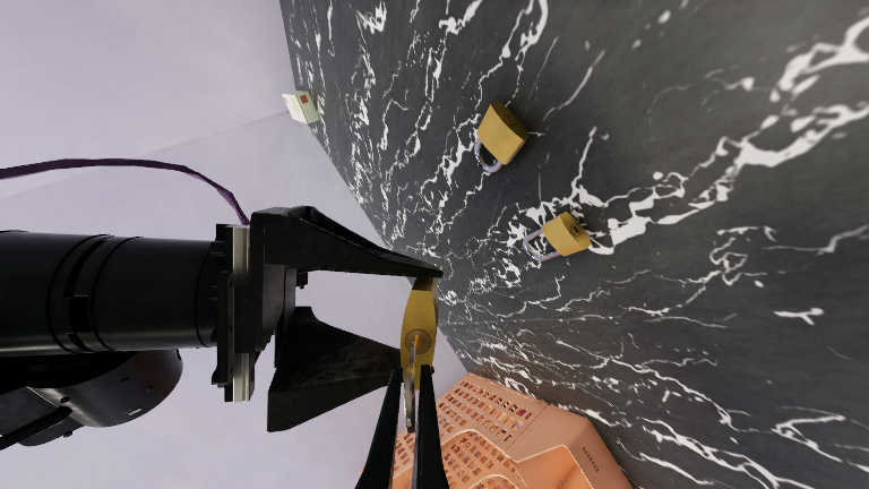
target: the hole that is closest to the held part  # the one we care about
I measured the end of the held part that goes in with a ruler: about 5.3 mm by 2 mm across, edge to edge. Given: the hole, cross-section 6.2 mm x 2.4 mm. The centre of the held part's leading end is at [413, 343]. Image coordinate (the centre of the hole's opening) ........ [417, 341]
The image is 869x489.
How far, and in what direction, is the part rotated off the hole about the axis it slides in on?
9 degrees counterclockwise

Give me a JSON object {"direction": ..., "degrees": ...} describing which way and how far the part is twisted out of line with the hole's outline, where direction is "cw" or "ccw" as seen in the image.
{"direction": "ccw", "degrees": 9}

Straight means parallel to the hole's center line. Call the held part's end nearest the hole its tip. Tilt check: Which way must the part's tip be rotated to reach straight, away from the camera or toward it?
The tip must be rotated 5° away from the camera.

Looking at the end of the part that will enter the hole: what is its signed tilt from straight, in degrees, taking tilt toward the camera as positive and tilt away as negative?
5°

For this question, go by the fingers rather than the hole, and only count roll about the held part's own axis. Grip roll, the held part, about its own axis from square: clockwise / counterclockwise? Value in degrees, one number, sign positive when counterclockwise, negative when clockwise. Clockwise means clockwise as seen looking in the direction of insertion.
11

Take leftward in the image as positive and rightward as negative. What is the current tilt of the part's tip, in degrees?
6°

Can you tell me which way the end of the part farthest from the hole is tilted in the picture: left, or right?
Right
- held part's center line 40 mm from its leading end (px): [409, 418]
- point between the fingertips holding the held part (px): [412, 381]
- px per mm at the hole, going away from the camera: 2.1
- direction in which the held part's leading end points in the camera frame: [-0.04, -0.24, 0.97]
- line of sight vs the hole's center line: 26 deg
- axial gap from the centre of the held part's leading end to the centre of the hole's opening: 0.3 cm
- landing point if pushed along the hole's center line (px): [414, 340]
